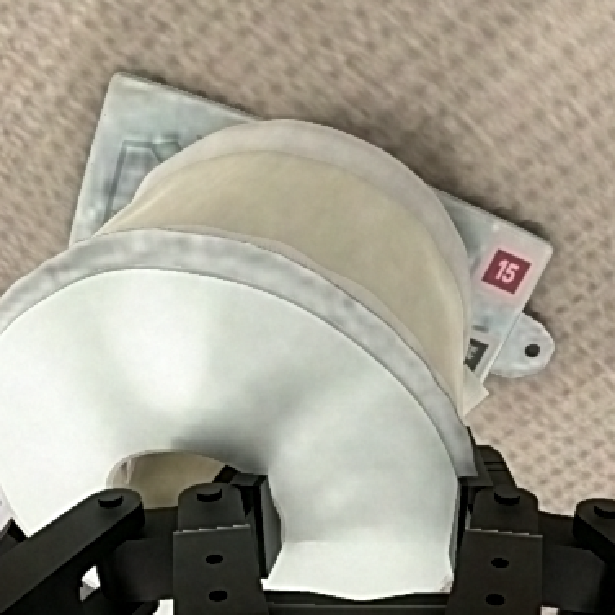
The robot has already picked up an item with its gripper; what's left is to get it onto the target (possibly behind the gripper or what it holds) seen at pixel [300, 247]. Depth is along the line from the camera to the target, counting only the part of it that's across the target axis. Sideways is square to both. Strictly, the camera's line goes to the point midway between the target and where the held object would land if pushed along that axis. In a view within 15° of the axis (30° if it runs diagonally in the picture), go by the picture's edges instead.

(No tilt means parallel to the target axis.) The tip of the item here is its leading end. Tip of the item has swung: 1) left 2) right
2
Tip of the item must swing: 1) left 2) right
1
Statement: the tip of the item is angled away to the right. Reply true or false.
true
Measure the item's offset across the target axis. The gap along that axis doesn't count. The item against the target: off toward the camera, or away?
away
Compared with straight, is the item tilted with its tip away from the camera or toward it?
It's tilted with its tip toward the camera.
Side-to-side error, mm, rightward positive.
-1.1 mm
